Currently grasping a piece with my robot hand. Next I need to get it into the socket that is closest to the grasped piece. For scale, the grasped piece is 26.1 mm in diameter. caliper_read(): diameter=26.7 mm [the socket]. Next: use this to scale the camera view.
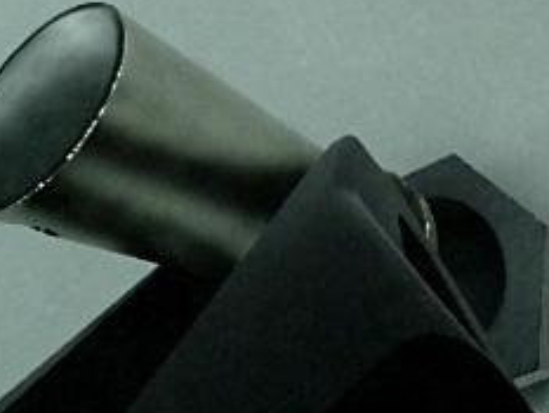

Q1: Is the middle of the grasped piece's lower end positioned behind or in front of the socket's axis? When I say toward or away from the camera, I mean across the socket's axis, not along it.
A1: behind
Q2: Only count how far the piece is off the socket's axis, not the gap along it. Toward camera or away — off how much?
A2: 4.8 mm away from the camera.
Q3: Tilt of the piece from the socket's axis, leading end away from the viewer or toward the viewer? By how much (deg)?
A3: 1° toward
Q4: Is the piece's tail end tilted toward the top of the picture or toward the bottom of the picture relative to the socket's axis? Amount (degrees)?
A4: 1° up
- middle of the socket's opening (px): (436,269)
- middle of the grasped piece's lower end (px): (366,249)
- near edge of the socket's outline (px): (503,296)
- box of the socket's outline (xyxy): [374, 197, 505, 352]
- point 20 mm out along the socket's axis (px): (395,251)
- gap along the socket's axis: 20.6 mm
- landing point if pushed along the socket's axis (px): (412,268)
